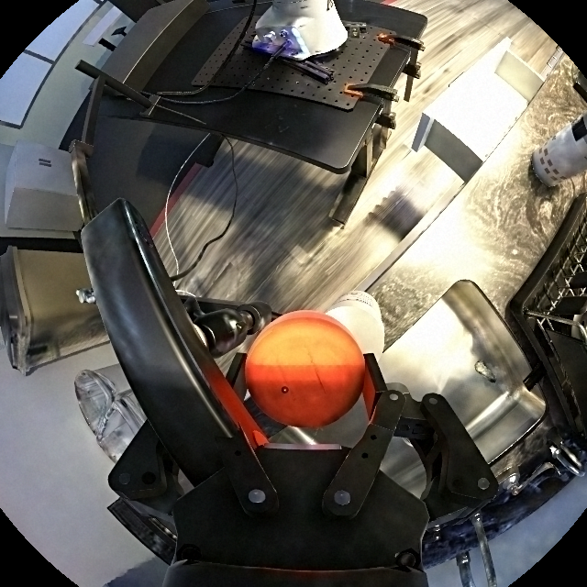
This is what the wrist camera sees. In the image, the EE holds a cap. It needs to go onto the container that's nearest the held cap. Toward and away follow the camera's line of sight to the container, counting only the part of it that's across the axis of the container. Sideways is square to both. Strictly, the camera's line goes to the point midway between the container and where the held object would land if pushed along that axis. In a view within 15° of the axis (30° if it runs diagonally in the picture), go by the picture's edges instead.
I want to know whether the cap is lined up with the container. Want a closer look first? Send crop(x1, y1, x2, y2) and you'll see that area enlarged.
crop(190, 250, 430, 490)
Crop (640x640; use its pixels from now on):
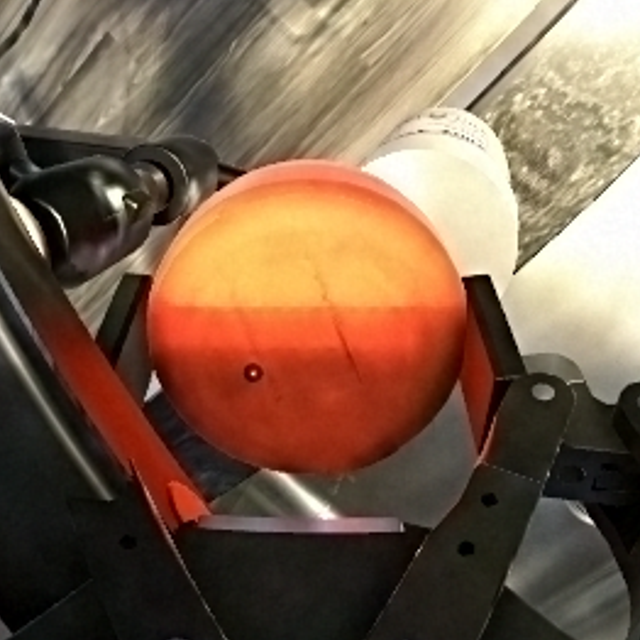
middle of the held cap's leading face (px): (309, 296)
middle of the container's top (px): (420, 247)
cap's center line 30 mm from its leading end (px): (306, 345)
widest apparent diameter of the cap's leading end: 274 px
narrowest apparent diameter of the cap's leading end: 254 px
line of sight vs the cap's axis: 21 degrees
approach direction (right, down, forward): [0.28, -0.09, 0.96]
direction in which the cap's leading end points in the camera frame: [0.07, -0.10, 0.99]
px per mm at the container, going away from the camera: 2.9
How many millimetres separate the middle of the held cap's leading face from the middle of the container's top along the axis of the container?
Can't tell exactly from this far: about 38 to 62 mm. A closer look would help.
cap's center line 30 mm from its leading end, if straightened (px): (277, 342)
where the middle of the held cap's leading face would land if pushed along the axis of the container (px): (348, 239)
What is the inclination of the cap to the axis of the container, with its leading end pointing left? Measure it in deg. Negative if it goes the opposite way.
+12
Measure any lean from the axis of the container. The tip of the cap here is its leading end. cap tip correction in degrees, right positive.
12
